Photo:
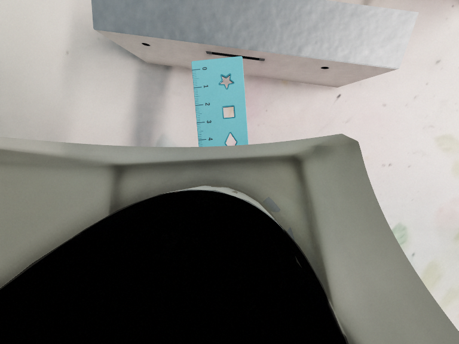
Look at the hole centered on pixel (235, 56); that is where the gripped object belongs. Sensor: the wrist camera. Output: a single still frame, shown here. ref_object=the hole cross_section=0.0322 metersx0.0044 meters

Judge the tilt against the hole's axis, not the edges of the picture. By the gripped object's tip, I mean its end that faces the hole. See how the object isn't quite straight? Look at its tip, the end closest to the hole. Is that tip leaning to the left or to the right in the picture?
Left
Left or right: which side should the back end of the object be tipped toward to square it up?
Left
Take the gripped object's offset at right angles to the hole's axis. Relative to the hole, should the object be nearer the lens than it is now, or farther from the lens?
Farther
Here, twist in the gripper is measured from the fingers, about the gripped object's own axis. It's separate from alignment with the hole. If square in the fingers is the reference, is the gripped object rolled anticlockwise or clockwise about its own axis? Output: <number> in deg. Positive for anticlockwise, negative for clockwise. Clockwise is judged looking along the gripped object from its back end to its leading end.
0.5
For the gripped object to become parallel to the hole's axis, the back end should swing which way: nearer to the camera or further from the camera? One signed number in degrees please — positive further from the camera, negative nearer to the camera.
13.7
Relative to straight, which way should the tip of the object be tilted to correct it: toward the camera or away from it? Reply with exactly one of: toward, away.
toward
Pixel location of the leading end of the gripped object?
(216, 59)
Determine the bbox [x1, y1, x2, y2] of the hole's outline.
[211, 51, 259, 60]
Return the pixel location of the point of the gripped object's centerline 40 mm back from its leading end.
(222, 129)
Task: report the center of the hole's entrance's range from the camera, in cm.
14.5 cm
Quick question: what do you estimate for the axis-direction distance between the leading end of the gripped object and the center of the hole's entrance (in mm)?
8.4 mm
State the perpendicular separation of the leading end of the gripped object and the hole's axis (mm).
22.2 mm
